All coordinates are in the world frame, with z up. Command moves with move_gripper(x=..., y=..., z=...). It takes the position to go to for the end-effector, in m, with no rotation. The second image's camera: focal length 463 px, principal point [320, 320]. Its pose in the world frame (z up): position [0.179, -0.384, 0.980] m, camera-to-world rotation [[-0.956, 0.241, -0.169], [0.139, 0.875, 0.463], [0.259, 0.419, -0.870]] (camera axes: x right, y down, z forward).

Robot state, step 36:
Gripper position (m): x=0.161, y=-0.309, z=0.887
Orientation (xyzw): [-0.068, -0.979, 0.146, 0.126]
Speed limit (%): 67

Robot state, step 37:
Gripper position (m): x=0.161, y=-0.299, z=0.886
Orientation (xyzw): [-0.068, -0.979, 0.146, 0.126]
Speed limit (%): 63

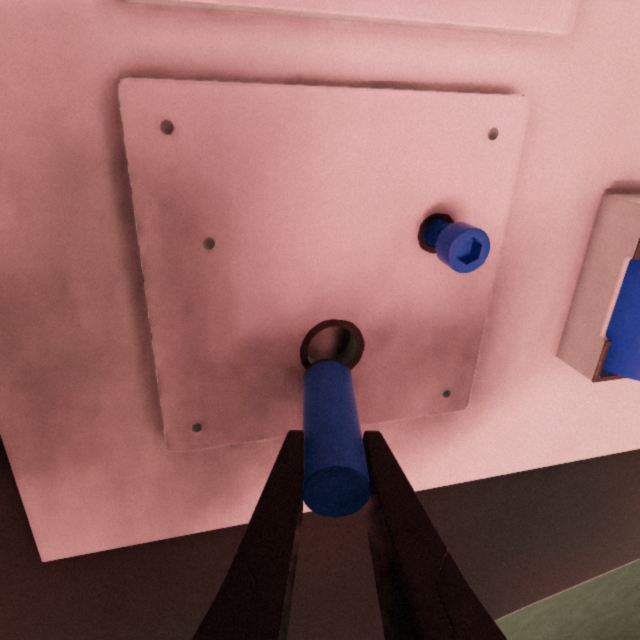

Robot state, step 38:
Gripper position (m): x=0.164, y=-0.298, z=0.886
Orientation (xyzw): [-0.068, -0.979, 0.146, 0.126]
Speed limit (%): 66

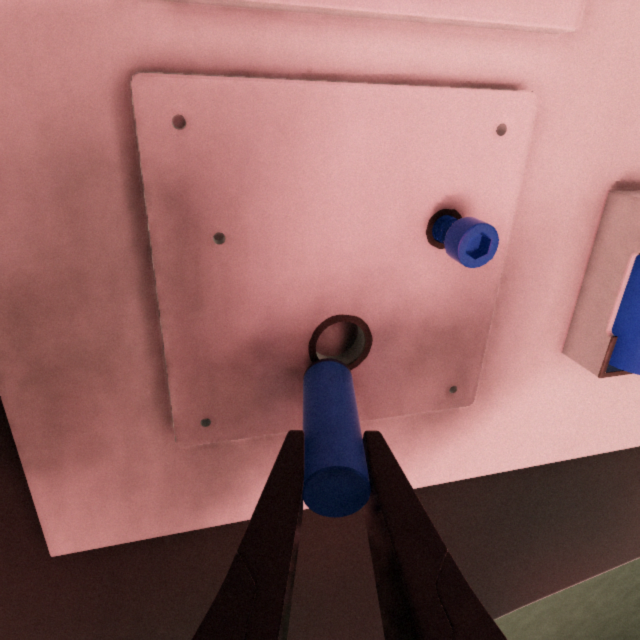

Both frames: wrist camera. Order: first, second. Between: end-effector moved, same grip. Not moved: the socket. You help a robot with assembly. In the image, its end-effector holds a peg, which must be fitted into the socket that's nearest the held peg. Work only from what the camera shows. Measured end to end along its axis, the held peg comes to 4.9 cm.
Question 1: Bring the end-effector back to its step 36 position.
move_gripper(x=0.161, y=-0.309, z=0.887)

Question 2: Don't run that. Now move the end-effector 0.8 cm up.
move_gripper(x=0.164, y=-0.298, z=0.894)
